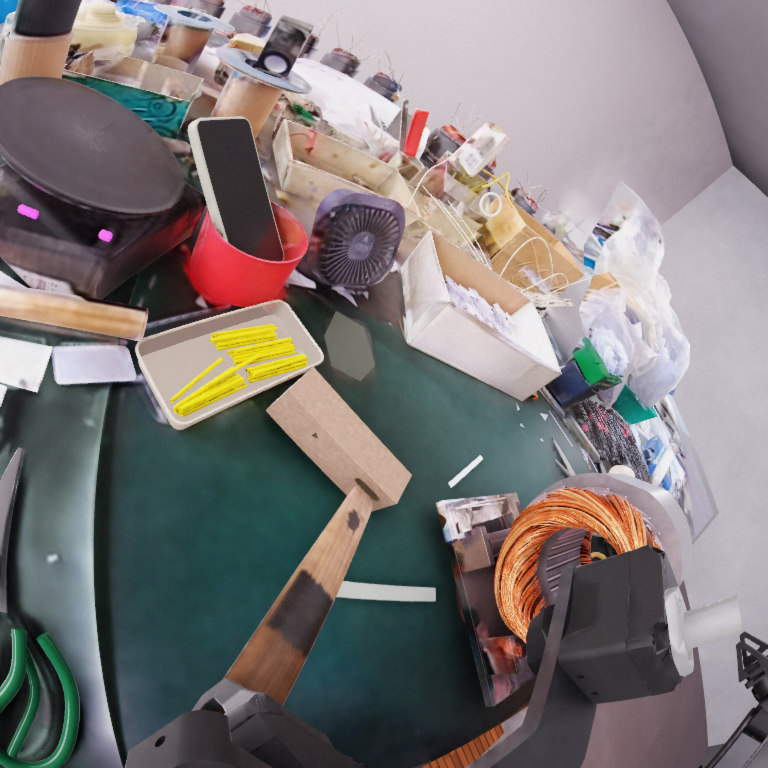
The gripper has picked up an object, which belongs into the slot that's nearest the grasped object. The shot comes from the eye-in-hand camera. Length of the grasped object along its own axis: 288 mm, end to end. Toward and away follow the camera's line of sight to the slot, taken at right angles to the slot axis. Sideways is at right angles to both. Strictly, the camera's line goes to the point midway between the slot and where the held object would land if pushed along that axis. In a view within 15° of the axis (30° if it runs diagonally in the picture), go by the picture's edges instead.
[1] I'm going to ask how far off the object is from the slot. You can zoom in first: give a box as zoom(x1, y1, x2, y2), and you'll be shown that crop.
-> zoom(290, 450, 410, 570)
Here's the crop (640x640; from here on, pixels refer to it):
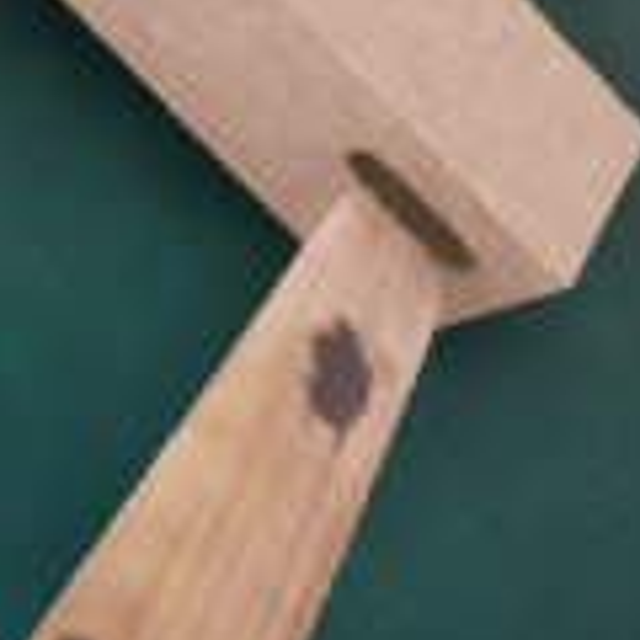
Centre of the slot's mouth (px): [412, 212]
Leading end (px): [402, 232]
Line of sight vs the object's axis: 33°
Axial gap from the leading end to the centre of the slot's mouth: 0.0036 m
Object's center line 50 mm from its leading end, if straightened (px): [237, 499]
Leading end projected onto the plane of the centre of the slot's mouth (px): [412, 214]

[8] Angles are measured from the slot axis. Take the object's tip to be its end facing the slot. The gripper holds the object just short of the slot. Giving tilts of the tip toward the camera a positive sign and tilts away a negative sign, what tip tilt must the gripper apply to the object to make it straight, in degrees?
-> +23°

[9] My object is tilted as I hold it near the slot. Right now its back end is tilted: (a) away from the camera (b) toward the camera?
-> b
